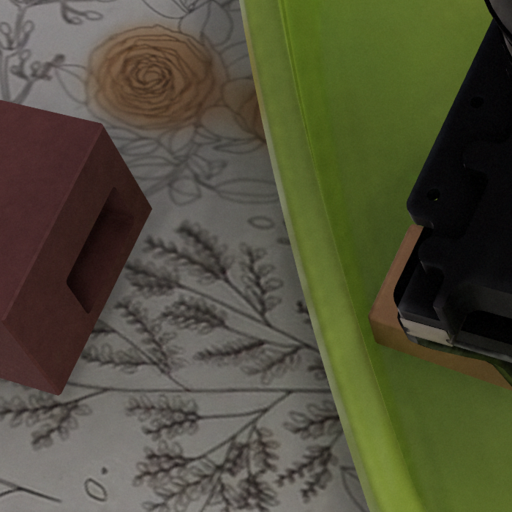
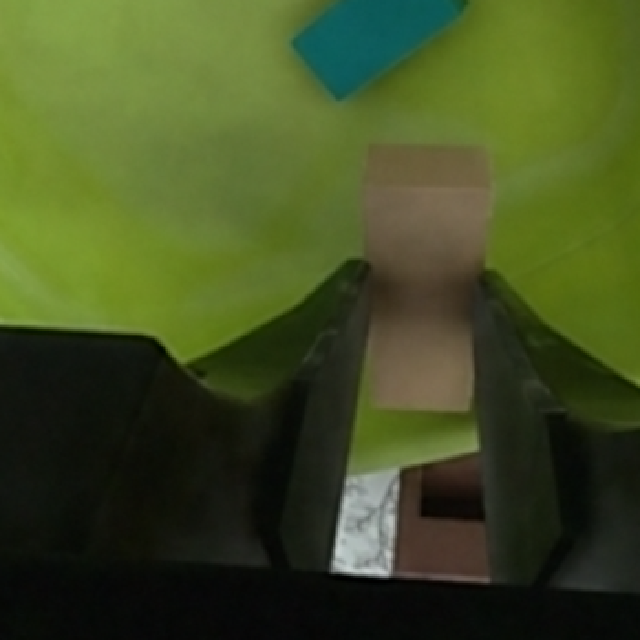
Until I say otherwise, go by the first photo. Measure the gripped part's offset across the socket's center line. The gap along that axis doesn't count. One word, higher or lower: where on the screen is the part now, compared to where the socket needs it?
higher
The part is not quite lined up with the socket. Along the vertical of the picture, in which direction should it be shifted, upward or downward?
Downward
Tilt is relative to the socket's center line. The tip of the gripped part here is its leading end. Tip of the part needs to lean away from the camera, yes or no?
Yes
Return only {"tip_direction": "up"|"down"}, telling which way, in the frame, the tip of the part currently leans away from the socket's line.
{"tip_direction": "up"}
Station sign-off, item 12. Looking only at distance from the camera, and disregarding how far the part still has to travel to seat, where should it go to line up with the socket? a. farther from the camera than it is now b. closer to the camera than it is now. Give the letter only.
b
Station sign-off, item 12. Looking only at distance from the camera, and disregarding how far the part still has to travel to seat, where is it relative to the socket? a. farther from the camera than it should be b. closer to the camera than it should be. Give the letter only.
a
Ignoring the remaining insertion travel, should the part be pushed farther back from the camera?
No.
